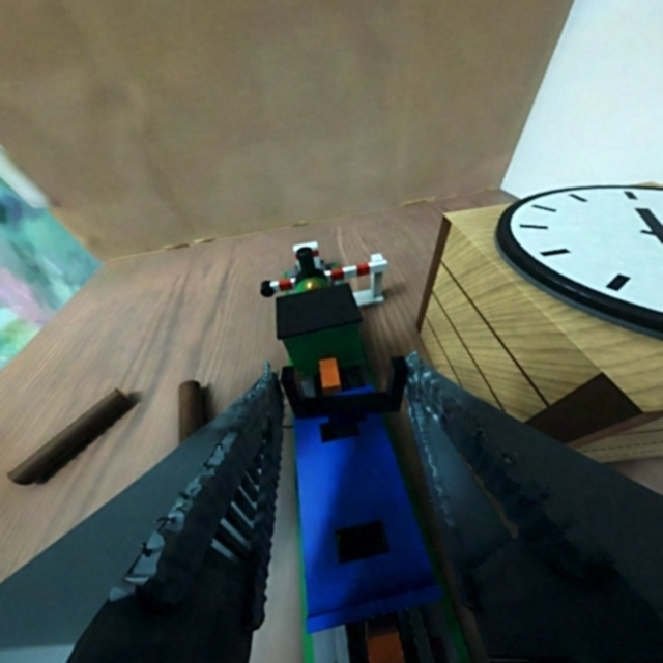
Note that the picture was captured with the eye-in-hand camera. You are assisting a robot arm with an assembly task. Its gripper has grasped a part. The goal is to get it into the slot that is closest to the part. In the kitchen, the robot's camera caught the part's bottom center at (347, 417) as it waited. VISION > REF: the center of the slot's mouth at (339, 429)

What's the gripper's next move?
Tilt the part's tail end 3° left and 8° closer to the camera, pivoting on its bottom. Twist it 8° counterclockwise, as seen from its tail end. Shift the part 6.4 mm left and 1.3 mm farther from the camera. Then push it straight in.

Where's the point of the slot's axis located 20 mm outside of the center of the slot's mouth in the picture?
(335, 417)

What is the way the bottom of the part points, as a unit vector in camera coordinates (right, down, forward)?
[0.09, 0.75, 0.66]

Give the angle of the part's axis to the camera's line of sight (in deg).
28°

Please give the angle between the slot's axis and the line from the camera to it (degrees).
18°

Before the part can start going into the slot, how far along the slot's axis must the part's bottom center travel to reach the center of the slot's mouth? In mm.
19.7 mm

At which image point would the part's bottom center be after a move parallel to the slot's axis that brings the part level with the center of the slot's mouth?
(349, 428)

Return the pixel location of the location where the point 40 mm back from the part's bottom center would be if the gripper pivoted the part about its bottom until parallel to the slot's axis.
(341, 383)
